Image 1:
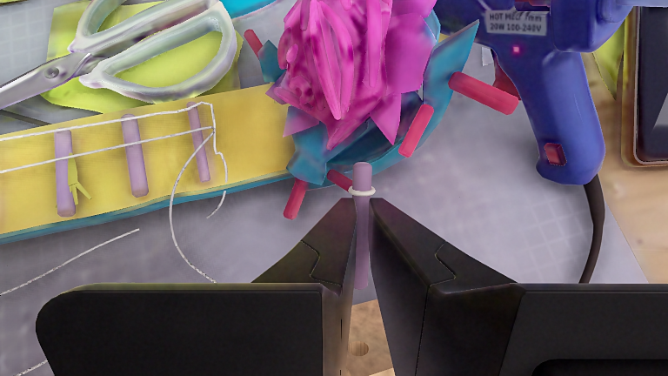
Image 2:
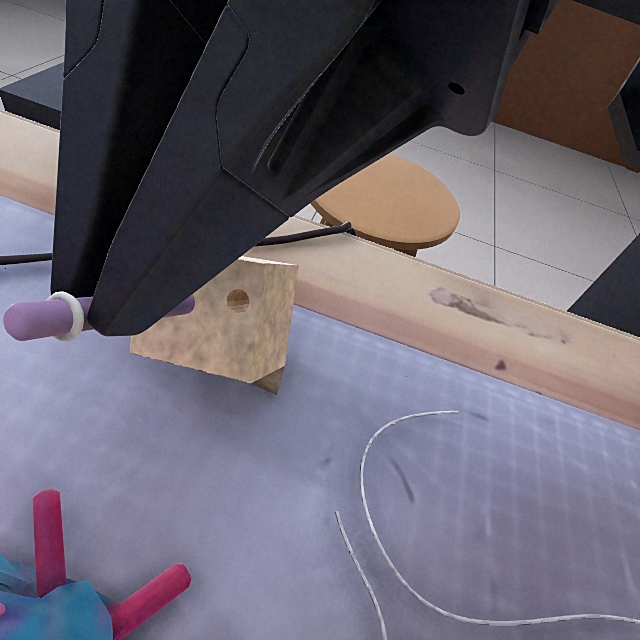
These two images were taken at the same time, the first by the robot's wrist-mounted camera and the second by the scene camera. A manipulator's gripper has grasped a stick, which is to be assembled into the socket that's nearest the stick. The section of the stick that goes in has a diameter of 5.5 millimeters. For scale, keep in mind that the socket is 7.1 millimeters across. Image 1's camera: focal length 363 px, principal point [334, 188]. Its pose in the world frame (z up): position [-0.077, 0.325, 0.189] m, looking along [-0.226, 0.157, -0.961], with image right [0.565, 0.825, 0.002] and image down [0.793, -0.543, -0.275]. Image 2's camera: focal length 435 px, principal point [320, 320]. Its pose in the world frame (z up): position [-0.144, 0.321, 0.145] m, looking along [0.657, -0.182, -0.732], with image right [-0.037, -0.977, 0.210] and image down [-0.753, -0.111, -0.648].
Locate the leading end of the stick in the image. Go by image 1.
[359, 286]
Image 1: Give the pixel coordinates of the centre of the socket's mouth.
[358, 348]
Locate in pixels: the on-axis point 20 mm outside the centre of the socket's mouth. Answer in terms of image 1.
[358, 299]
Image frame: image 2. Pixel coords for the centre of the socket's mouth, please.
[237, 301]
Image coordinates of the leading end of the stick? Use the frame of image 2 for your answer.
[186, 301]
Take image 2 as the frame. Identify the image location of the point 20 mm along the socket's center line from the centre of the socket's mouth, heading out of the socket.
[198, 306]
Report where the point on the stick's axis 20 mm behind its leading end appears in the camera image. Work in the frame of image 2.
[120, 309]
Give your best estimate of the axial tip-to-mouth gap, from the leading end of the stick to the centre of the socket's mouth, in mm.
26.2
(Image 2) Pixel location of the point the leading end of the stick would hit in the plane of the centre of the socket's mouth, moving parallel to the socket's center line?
[240, 296]
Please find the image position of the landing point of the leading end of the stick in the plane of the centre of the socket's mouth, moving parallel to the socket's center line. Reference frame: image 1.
[358, 352]
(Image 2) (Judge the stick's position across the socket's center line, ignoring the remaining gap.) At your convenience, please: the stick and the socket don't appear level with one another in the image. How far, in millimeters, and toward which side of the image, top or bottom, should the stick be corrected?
Toward the bottom, 1.3 mm
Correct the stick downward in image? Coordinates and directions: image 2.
Yes
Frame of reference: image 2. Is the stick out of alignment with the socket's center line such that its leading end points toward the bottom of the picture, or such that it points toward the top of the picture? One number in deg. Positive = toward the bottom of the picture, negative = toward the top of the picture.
-1
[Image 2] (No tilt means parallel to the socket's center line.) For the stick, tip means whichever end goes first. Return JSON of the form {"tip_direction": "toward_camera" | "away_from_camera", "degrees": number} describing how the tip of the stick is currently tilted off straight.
{"tip_direction": "toward_camera", "degrees": 2}
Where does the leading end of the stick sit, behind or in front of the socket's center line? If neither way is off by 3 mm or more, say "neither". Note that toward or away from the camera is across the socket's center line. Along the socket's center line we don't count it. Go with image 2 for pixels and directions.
neither
